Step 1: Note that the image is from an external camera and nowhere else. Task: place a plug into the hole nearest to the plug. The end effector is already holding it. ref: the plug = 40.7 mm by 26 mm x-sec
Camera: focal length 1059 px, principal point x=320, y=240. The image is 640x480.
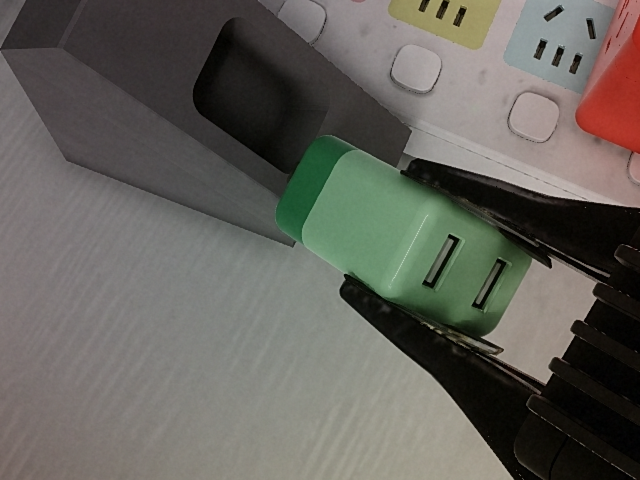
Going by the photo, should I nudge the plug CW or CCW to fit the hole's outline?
Nudge it 7.9° CW.
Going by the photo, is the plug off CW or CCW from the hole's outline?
It's off 7.9° CCW.
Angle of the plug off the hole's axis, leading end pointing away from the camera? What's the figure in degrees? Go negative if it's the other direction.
3.2
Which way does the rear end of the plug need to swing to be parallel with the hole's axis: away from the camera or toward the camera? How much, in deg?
Away, 3.2 deg
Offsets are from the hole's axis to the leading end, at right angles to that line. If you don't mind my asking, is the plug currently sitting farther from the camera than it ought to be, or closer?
closer
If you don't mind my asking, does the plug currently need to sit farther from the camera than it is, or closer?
farther
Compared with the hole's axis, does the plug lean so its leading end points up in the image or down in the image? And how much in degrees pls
Up, 15.3 deg
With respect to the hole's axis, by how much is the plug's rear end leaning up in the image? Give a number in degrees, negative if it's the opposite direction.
-15.3
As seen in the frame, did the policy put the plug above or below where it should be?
Below
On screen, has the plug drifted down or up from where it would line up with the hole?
Down
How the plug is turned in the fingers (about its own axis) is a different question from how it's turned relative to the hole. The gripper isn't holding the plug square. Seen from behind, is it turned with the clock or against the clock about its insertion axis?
It's turned against the clock.
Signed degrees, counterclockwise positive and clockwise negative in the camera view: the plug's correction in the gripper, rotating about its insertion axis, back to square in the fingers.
-2.5°
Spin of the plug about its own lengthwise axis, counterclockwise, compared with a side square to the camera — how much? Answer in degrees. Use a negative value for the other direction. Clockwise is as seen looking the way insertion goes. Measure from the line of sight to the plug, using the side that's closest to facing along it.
3.5
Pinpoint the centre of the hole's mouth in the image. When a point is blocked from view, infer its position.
x=265, y=97
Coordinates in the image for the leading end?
x=309, y=180
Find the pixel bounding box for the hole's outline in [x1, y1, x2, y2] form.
[185, 7, 336, 181]
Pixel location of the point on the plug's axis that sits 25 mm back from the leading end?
x=366, y=214
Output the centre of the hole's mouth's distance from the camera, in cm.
30.2 cm
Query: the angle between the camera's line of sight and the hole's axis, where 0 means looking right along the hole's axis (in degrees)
37.9 deg
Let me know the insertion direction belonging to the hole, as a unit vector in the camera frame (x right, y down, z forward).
[-0.65, -0.12, 0.75]
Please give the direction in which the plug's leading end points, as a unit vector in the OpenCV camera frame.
[-0.57, -0.38, 0.73]
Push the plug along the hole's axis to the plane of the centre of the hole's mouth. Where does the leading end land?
x=245, y=172
